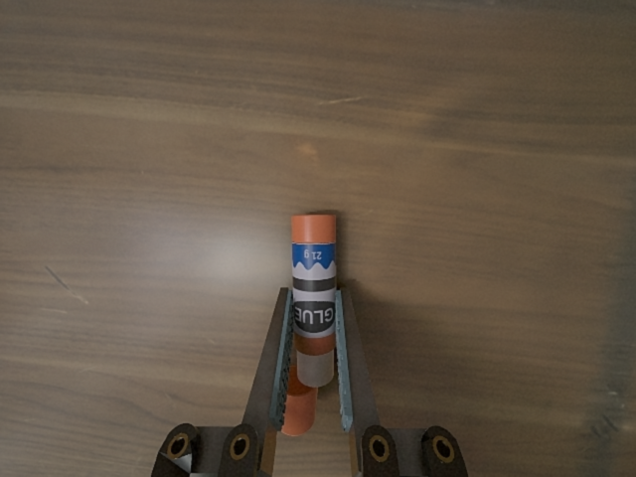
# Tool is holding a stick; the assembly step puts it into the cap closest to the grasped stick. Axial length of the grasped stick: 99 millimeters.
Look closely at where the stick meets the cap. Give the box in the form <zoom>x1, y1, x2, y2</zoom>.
<zoom>230, 200, 450, 420</zoom>
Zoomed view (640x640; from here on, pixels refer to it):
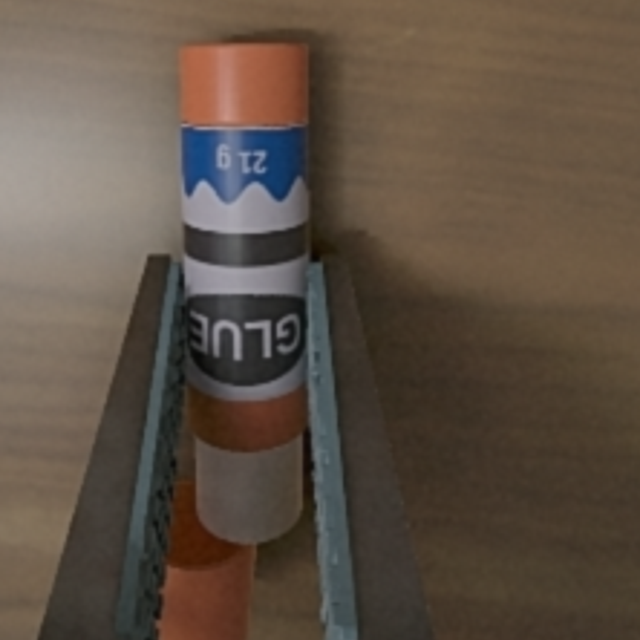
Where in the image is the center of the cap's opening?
(197, 520)
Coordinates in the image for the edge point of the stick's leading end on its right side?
(301, 502)
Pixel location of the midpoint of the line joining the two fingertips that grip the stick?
(247, 301)
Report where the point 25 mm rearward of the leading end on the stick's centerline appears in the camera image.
(248, 392)
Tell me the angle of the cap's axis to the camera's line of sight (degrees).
51.7
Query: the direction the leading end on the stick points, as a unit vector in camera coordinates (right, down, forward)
[0.01, 1.00, 0.08]
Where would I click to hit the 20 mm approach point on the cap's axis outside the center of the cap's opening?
(203, 430)
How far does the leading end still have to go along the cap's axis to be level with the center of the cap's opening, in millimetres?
3.3 mm
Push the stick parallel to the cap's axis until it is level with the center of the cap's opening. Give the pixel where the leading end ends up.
(248, 517)
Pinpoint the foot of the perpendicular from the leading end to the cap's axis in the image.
(198, 505)
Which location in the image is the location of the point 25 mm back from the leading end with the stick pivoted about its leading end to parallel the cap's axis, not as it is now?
(257, 391)
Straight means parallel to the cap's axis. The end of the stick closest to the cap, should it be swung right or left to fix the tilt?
It should be swung left.
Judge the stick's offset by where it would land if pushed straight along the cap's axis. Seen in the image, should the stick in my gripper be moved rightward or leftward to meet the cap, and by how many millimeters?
Leftward, 10.9 mm
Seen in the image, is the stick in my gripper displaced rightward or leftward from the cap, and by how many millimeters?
Rightward, 10.9 mm
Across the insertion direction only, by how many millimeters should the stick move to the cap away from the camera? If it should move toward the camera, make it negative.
-1.9 mm
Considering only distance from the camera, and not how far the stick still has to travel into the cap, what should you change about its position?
Move it closer to the camera
